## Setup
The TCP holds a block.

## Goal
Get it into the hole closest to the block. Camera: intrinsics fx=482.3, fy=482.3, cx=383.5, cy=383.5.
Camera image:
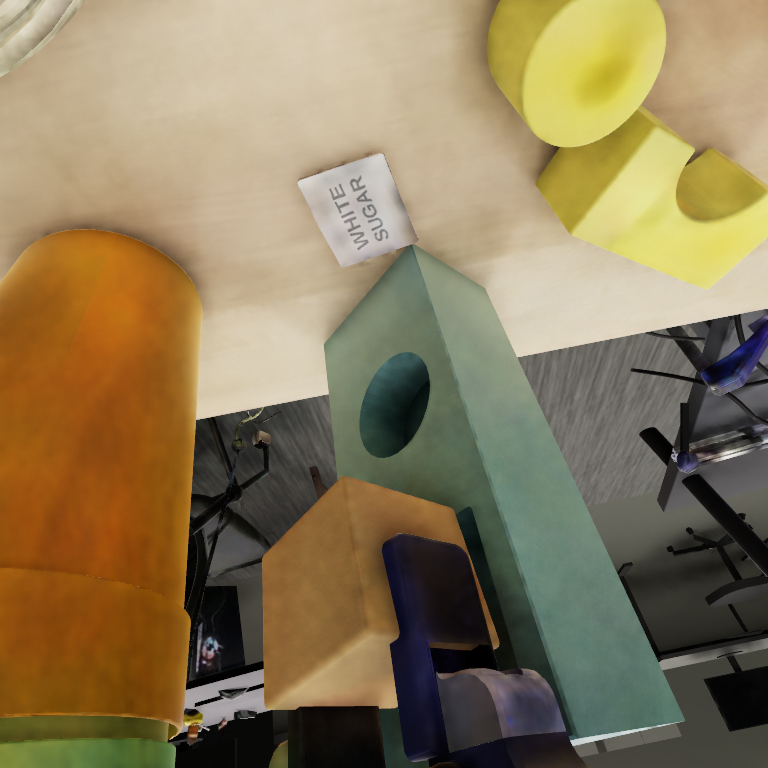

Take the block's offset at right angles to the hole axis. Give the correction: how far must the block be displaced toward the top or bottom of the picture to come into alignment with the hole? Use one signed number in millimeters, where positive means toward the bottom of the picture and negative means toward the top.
+1 mm
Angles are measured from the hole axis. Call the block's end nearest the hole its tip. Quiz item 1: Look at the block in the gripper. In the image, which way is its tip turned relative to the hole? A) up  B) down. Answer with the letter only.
B
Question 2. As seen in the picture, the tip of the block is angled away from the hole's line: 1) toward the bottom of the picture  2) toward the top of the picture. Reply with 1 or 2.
1
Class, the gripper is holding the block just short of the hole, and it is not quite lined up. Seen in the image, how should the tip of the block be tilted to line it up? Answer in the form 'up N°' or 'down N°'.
up 3°
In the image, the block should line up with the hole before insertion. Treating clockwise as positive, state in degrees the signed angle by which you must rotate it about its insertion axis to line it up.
+7°
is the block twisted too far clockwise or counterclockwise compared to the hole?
counterclockwise
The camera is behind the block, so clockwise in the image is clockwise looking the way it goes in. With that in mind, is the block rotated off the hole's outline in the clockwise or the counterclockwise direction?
It's rotated off in the counterclockwise direction.
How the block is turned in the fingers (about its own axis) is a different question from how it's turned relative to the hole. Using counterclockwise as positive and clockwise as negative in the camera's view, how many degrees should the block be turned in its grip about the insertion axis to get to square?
-6°
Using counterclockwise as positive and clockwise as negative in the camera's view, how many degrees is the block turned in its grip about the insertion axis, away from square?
+6°
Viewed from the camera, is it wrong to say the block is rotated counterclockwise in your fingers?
No
